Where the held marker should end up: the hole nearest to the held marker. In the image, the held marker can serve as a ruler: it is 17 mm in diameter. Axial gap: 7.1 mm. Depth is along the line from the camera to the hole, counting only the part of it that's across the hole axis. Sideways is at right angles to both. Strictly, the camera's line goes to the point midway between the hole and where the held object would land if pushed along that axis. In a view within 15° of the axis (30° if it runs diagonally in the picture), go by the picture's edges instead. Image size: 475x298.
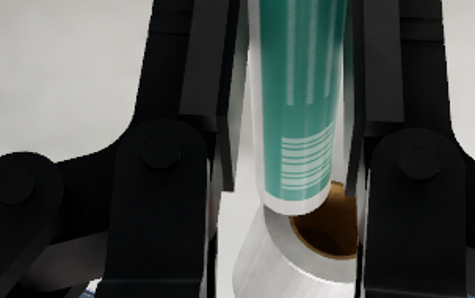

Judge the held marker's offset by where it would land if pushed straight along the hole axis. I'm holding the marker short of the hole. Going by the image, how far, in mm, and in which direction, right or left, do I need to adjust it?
12.0 mm, right

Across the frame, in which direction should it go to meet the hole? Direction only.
right

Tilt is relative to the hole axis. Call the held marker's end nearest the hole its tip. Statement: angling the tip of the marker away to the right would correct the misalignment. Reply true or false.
false

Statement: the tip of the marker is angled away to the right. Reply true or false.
true

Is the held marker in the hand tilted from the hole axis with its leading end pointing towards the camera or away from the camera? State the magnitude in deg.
away, 13°

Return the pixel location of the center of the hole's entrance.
(333, 218)

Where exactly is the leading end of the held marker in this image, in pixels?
(292, 182)

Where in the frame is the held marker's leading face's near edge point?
(278, 213)

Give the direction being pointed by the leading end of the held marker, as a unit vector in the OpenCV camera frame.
[0.03, 0.51, 0.86]

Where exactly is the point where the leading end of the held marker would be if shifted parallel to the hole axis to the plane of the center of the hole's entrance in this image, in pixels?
(284, 199)

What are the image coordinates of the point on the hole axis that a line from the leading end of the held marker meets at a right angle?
(343, 201)
